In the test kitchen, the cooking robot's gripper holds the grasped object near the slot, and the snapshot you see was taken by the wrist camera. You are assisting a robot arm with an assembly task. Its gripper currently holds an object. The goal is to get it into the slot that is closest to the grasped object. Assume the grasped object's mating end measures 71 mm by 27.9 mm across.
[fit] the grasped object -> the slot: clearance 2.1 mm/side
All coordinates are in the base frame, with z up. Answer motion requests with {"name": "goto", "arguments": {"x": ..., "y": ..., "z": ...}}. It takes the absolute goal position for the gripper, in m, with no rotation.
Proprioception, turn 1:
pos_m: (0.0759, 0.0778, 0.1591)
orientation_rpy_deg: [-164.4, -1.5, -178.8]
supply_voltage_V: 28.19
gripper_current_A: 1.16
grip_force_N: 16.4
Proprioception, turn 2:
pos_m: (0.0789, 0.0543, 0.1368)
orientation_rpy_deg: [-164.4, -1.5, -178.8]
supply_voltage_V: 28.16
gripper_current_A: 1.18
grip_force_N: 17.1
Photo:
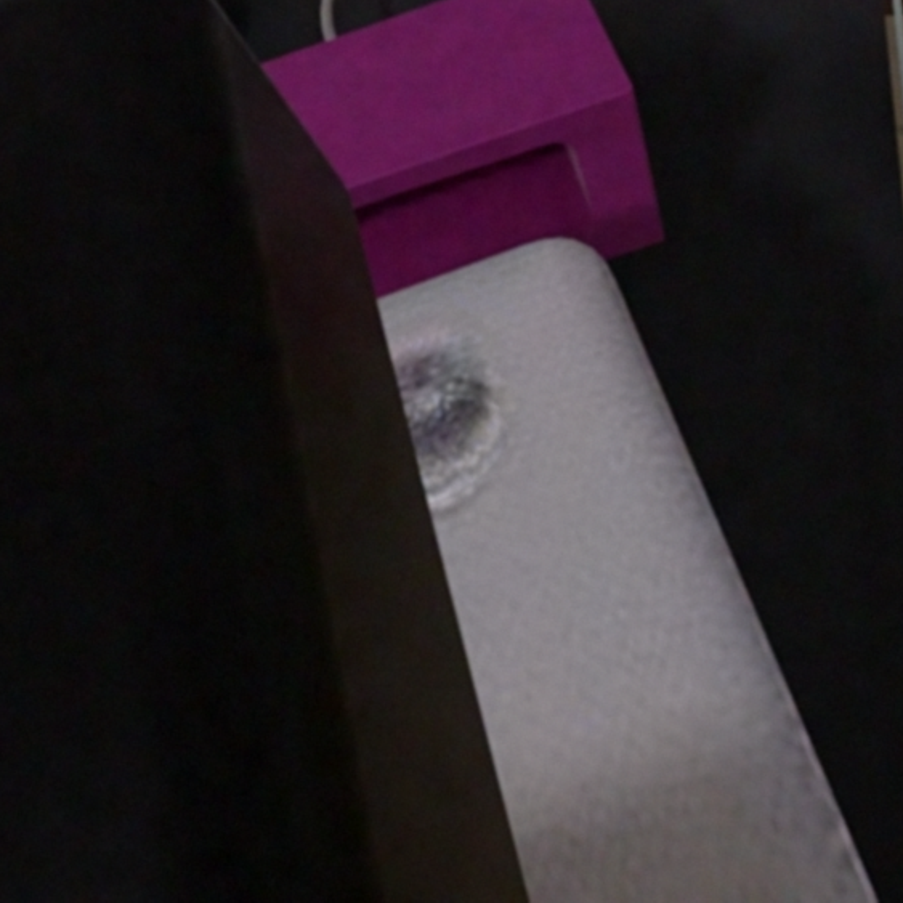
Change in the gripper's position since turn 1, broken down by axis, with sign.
(0.0030, -0.0235, -0.0223)

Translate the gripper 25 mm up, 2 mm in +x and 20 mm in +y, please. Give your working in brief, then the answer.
Now at (0.0789, 0.0543, 0.1368)
Move by (0.0020, 0.0200, 0.0250)
x: 0.0789 + 0.0020 = 0.0809
y: 0.0543 + 0.0200 = 0.0743
z: 0.1368 + 0.0250 = 0.1618
Final answer: {"name": "goto", "arguments": {"x": 0.0809, "y": 0.0743, "z": 0.1618}}
